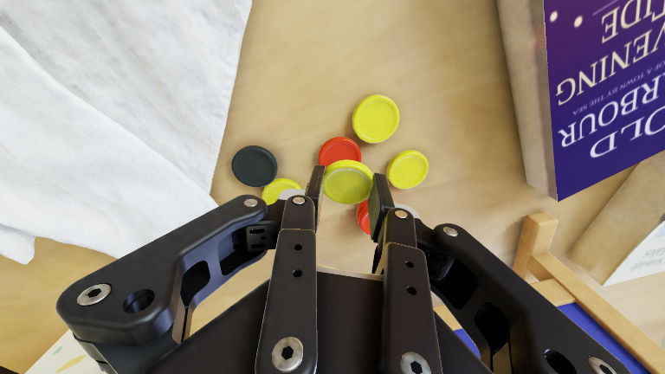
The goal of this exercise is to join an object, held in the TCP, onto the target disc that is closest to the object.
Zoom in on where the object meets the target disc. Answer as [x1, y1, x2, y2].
[300, 130, 400, 230]
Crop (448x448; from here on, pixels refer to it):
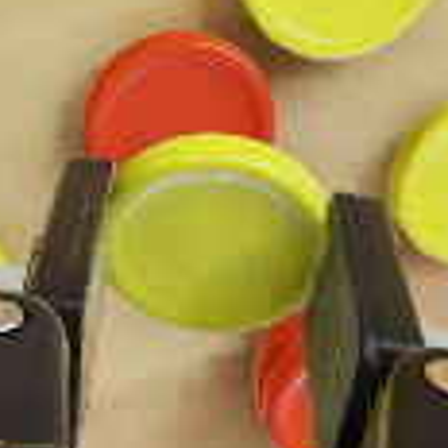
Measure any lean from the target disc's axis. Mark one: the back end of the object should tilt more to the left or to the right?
right
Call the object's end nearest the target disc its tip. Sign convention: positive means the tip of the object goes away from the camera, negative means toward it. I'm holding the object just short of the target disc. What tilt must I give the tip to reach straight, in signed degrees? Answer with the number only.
8
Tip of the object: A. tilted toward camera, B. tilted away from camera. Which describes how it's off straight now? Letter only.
A
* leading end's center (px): [214, 226]
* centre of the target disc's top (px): [181, 134]
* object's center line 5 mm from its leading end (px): [212, 250]
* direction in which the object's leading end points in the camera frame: [0.10, -0.67, 0.74]
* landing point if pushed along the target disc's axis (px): [185, 132]
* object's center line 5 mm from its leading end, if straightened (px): [220, 244]
